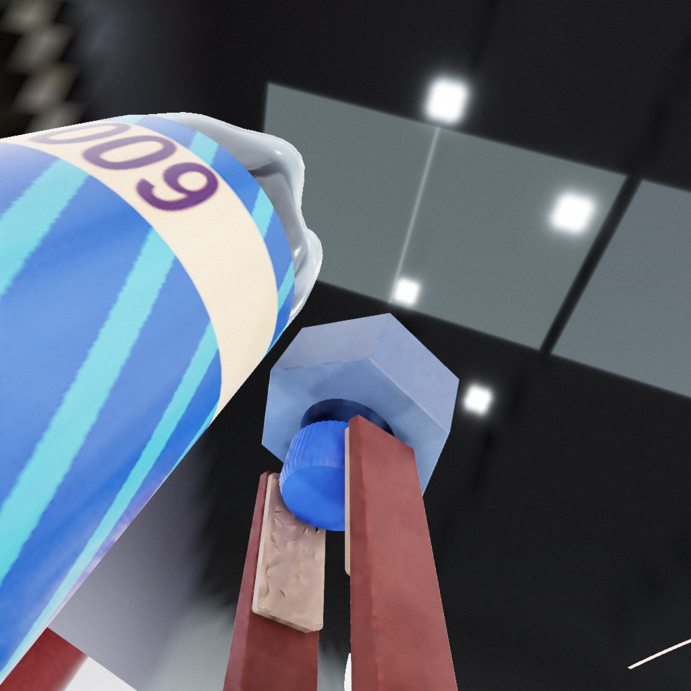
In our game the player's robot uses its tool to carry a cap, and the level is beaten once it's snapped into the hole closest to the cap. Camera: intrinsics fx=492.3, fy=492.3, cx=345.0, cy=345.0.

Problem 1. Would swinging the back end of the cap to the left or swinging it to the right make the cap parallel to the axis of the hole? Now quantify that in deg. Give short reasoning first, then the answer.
Leading end at (338, 457)
10 mm back along its center line: (332, 483)
If it were straight, that would be at (328, 481)
The difference has a component of 4.7 px to the right
At about 3.48 px/mm, that's 4.7 / 3.48 = 1.4 mm
Its back end leans asin(1.4 / 10) = 8° that way, so its leading end points to the left
Final answer: left, 8°
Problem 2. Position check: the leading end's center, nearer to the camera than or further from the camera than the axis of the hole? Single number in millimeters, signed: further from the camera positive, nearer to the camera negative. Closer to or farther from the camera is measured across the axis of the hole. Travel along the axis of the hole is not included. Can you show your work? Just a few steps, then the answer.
Leading end at (338, 457), hole at (347, 439)
Gap along the axis ≈ 5.5 mm
Pushed straight in, it lands at (344, 445)
Its miss has a component of 7.2 px further from the camera
Scale that way ≈ 2.28 px/mm
Offset = 7.2 / 2.28 = 3.2 mm
Final answer: 3.2
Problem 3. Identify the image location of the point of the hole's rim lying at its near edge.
(362, 404)
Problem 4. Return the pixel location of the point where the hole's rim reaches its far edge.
(333, 470)
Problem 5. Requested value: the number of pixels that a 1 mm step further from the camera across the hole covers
2.3
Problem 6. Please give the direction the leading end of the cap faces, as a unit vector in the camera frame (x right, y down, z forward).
[0.16, -0.55, 0.82]
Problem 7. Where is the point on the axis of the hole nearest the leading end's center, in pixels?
(342, 451)
